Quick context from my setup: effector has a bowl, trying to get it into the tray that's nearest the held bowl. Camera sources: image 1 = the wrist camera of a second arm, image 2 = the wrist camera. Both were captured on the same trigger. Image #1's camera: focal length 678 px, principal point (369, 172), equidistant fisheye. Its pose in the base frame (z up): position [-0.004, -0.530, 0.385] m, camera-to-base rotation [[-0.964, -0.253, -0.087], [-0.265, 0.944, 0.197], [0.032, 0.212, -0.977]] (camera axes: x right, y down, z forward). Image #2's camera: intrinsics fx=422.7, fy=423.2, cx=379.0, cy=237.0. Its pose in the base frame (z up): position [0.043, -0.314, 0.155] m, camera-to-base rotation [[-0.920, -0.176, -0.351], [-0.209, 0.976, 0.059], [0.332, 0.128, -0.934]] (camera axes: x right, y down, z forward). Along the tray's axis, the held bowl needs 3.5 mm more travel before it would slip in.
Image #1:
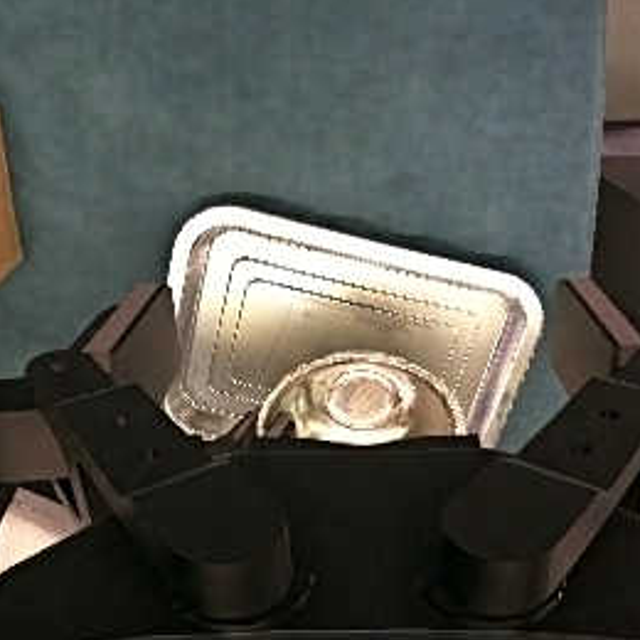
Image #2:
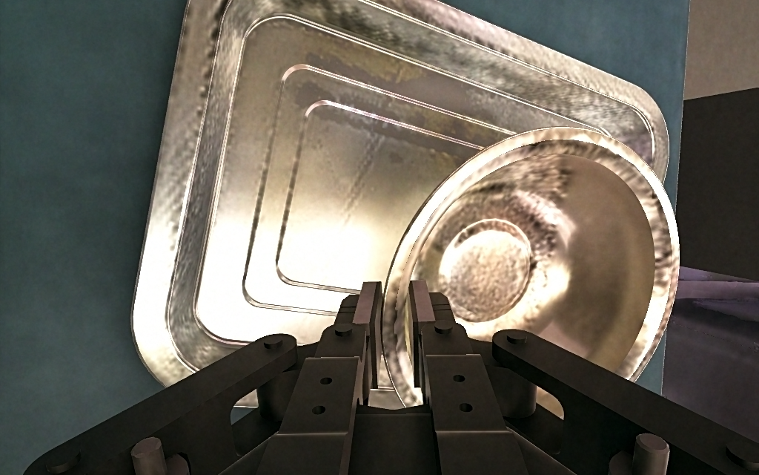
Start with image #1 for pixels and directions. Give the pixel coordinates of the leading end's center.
(362, 399)
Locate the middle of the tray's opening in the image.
(340, 368)
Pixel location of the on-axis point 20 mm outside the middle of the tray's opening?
(340, 383)
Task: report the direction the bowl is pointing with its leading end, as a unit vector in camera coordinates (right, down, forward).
[0.01, -0.30, 0.95]
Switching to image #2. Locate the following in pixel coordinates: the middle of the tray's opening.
(455, 225)
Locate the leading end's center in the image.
(486, 271)
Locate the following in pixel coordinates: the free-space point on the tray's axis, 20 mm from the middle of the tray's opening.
(479, 230)
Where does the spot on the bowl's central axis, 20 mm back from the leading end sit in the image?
(511, 285)
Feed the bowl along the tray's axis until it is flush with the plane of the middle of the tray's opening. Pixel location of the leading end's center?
(482, 269)
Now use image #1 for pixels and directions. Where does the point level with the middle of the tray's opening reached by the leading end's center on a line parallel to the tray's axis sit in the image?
(362, 396)
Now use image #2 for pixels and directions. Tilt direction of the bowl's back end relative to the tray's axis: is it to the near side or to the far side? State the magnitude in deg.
near side, 0.7°
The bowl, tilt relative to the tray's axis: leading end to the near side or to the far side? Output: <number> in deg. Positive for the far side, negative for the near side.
+0.7
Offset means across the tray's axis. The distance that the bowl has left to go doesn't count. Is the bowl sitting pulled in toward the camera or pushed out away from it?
Pushed out away from the camera, 21 mm.
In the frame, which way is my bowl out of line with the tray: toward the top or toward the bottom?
bottom
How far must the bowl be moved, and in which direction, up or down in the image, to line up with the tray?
17 mm up
